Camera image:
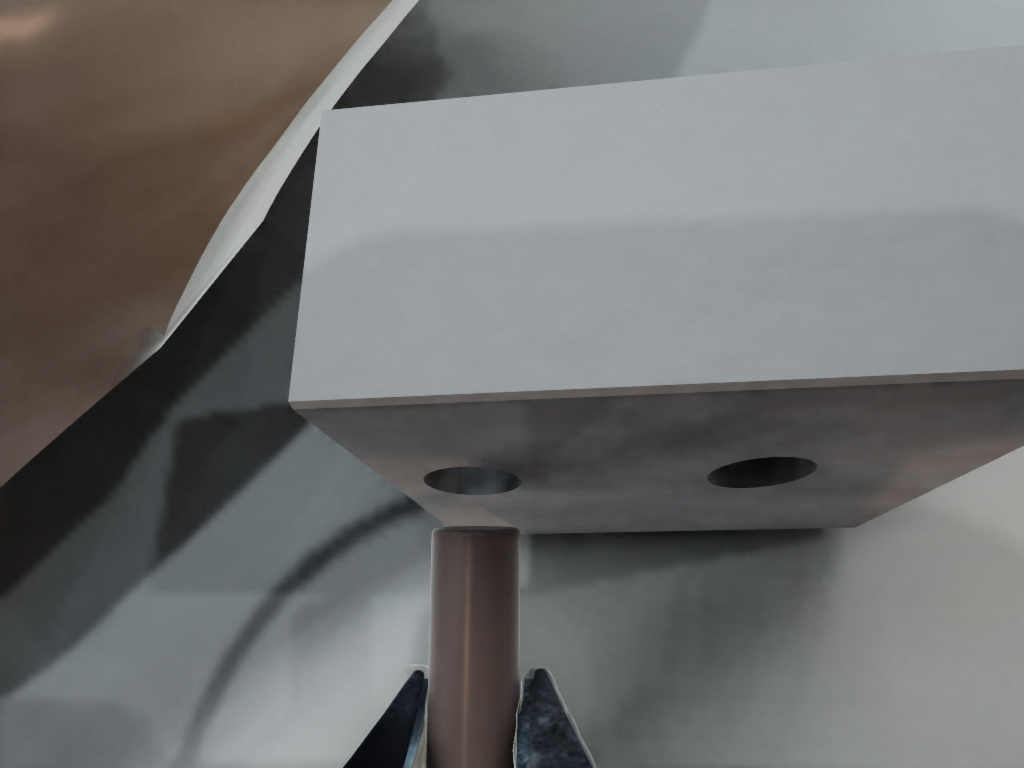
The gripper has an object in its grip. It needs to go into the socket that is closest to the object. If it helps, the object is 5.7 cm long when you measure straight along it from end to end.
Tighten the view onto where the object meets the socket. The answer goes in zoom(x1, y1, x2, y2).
zoom(230, 268, 730, 768)
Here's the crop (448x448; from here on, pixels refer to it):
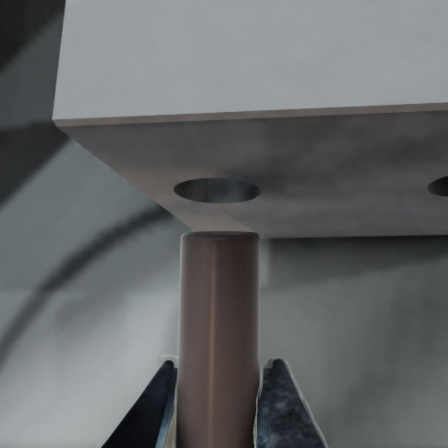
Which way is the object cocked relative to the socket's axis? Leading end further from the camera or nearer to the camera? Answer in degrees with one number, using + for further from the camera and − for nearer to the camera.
-11
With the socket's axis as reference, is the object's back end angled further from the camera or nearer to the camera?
further
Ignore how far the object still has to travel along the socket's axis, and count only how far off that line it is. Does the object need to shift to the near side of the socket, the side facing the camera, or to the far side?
far
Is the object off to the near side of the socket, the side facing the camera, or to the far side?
near
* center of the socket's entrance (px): (217, 191)
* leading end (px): (220, 232)
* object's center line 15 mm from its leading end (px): (219, 335)
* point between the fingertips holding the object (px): (222, 393)
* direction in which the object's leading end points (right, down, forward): [0.00, -0.99, 0.16]
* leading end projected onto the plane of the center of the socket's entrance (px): (221, 188)
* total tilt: 11°
